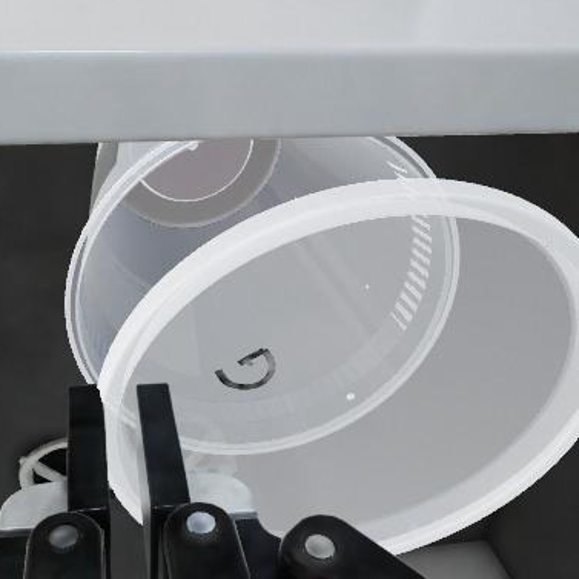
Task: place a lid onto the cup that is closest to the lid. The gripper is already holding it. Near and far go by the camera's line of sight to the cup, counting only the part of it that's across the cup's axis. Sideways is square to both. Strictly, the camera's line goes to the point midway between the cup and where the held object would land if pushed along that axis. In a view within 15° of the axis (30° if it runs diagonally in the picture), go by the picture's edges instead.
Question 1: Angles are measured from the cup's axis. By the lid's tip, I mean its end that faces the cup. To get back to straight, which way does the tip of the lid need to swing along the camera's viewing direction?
Away from the camera

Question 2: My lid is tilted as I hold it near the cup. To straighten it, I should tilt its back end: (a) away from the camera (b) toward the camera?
b

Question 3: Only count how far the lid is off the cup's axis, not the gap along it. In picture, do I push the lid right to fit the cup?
No

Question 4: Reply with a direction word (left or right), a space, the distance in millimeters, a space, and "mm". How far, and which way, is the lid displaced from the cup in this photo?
right 8.5 mm

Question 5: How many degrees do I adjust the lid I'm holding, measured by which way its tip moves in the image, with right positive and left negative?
-3°

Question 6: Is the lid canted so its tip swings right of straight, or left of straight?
Right
